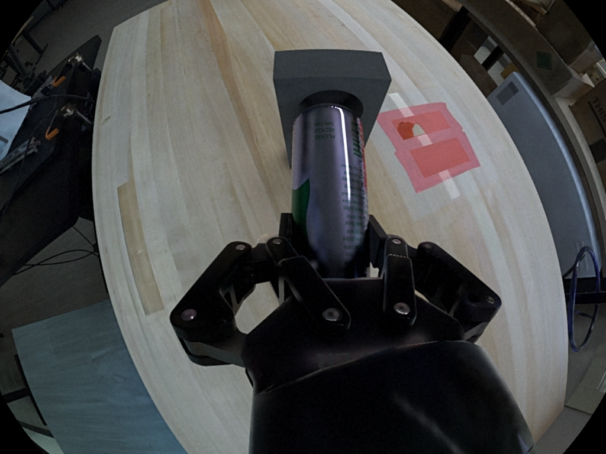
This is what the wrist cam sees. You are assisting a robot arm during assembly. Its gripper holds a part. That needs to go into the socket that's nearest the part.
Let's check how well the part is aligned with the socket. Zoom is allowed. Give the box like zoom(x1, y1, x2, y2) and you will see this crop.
zoom(180, 80, 470, 370)
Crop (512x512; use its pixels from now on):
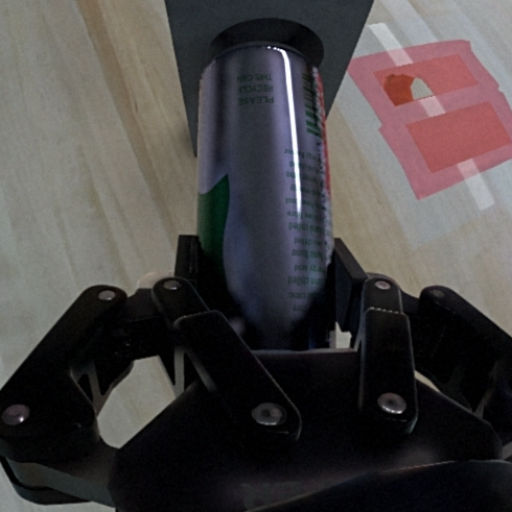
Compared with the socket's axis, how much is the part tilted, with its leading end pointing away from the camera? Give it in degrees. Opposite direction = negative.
-1
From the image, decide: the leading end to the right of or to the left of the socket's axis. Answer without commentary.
Left
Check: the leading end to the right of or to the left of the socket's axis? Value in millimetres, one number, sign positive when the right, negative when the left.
-3
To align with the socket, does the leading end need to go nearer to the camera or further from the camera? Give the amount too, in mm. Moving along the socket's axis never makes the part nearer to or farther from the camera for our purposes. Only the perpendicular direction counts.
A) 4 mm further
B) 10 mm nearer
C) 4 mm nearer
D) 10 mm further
A
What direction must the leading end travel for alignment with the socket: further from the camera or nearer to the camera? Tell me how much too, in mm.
Further, 4 mm
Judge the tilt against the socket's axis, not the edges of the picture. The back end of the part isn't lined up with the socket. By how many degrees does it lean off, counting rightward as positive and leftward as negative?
-3°
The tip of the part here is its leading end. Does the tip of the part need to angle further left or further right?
Further left
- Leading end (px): (259,70)
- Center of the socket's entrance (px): (265,57)
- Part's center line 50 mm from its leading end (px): (263,173)
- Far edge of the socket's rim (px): (268,89)
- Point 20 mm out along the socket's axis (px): (269,92)
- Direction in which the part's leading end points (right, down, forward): [0.01, -0.99, 0.17]
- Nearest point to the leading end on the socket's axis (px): (267,75)
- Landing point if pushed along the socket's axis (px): (258,53)
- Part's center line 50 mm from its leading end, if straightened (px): (269,173)
